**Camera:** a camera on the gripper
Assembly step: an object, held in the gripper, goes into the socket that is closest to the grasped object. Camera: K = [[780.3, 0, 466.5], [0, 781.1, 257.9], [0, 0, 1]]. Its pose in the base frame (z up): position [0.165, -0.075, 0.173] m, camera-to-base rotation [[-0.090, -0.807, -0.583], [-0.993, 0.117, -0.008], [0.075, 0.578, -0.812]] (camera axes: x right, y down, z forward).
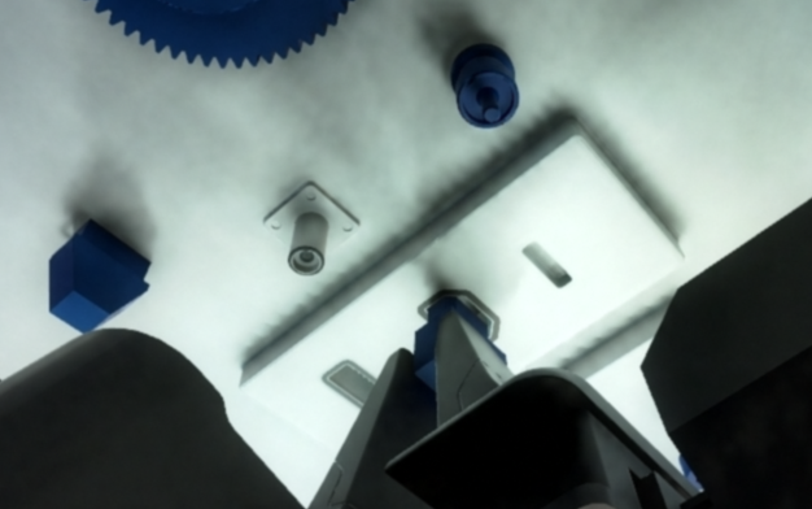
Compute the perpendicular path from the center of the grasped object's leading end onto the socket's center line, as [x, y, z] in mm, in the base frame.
[-1.7, -0.7, 0.0]
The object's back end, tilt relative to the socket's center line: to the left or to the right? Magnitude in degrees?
3 degrees left
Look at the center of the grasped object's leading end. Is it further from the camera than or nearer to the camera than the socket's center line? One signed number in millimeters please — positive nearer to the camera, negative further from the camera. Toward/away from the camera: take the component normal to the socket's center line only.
+1.7
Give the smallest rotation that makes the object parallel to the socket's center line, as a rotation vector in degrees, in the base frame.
[3, -4, 0]
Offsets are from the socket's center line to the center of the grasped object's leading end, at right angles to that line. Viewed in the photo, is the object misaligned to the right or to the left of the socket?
Left
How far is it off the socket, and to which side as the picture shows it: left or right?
0.8 mm to the left
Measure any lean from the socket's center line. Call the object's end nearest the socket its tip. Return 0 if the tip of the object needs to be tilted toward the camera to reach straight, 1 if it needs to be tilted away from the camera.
0
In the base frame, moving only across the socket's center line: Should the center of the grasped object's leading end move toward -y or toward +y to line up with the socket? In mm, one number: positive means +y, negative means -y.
-0.7
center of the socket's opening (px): (463, 319)
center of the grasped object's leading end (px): (460, 319)
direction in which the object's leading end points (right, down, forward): [-0.02, -0.53, 0.85]
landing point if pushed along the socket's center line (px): (459, 315)
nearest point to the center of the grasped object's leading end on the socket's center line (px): (463, 324)
